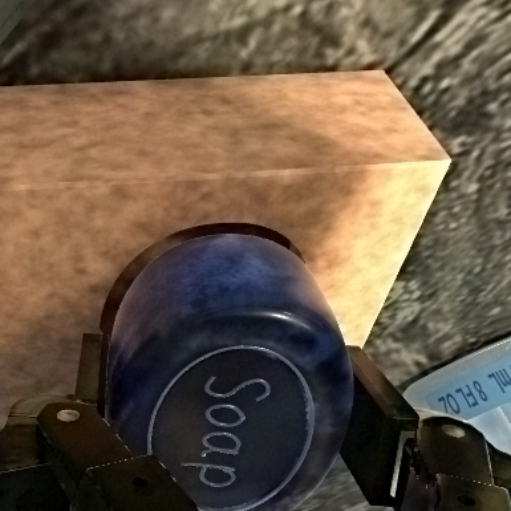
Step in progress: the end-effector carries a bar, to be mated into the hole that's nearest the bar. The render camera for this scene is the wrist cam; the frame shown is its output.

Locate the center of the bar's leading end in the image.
(214, 355)
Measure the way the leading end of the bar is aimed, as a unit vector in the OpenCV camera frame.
[0.00, -0.60, 0.80]
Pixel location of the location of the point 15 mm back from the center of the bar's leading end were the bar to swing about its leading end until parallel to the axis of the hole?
(227, 404)
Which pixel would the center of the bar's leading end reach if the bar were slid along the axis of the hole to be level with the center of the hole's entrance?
(203, 316)
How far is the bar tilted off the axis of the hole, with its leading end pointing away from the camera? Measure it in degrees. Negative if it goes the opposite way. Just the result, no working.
14
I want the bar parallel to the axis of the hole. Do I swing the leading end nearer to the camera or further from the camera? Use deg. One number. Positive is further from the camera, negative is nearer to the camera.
-14
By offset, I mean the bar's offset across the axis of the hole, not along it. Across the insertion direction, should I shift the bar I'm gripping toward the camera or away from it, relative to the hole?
I should shift it away from the camera.
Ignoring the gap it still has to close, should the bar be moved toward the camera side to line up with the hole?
No
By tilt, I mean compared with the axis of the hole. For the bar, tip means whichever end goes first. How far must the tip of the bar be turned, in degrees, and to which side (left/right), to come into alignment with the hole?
3 degrees, left
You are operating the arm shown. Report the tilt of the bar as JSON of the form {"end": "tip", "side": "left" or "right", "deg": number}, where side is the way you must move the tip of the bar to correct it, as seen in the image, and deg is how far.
{"end": "tip", "side": "left", "deg": 3}
